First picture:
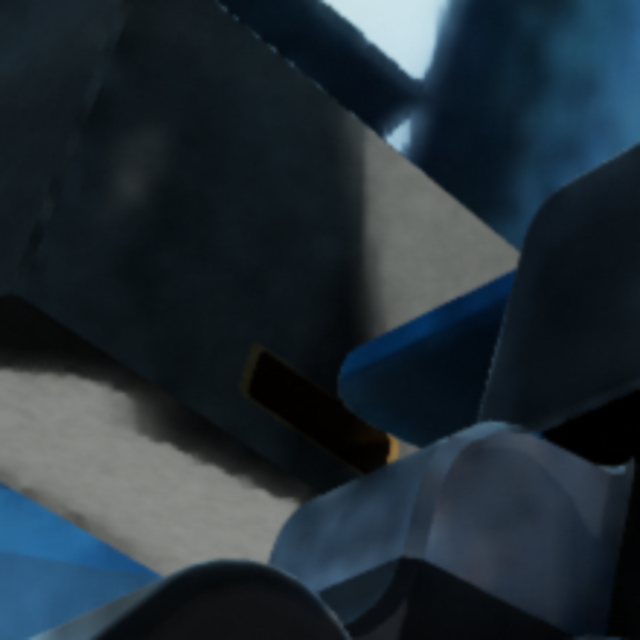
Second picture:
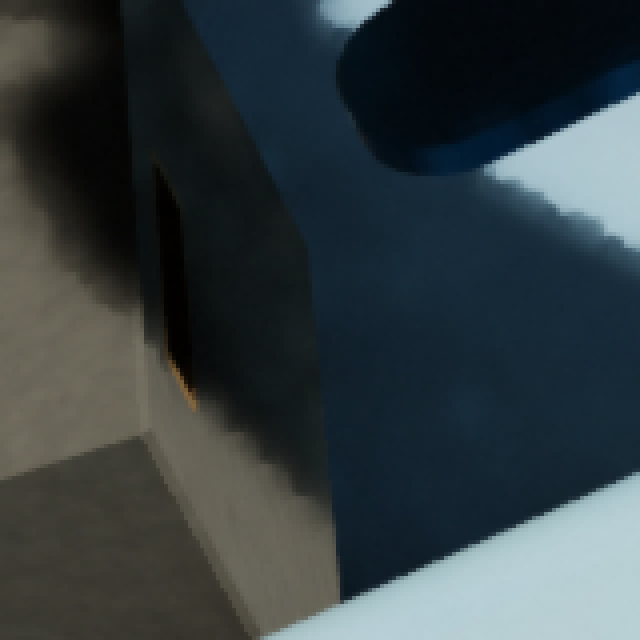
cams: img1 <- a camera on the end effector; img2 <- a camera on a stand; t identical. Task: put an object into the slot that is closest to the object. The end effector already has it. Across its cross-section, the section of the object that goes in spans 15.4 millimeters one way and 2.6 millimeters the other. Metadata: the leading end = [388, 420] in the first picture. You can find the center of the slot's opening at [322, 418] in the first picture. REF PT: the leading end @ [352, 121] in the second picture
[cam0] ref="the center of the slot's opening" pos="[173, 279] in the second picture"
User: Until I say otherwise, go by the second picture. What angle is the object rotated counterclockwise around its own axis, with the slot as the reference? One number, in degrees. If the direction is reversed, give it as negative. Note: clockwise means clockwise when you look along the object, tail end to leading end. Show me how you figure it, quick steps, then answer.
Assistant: Across its leading end, its midline runs from [345, 105] to [359, 138]
Matched to the slot, that would run from [345, 105] to [359, 137]
So it's rolled about 1° clockwise
Answer: -1

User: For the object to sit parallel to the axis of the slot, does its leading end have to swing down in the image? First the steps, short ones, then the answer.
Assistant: Leading end at [352, 121]
10 mm back along its center line: [508, 47]
If it were straight, that would be at [513, 67]
The difference has a component of 21.0 px up in the image
At about 17.26 px/mm, that's 21.0 / 17.26 = 1.2 mm
Its tail end leans asin(1.2 / 10) = 7° that way, so its leading end points down in the image
Answer: No

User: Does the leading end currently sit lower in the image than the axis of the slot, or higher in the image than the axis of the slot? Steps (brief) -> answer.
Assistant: Leading end at [352, 121], slot at [173, 279]
Gap along the axis ≈ 12.9 mm
Pushed straight in, it lands at [146, 190]
Its miss has a component of 92.7 px up in the image
Scale that way ≈ 17.08 px/mm
Offset = 92.7 / 17.08 = 5.4 mm
Answer: Higher

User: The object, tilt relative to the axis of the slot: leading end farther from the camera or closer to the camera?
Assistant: Closer
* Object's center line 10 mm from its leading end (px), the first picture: [458, 386]
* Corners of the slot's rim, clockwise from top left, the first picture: [261, 347], [393, 440], [380, 485], [246, 394]
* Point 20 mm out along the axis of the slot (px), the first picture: [495, 390]
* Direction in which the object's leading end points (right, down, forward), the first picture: [-0.57, 0.31, 0.76]
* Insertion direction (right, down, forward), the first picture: [-0.74, 0.15, 0.65]
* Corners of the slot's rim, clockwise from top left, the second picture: [153, 157], [180, 209], [195, 403], [166, 350]
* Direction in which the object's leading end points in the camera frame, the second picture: [-0.90, 0.43, 0.04]
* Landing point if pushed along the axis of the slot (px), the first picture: [279, 437]

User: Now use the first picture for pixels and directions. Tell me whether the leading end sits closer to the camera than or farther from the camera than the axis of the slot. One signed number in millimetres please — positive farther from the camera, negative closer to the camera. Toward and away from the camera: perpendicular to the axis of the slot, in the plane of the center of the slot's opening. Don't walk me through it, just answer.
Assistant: -5.3
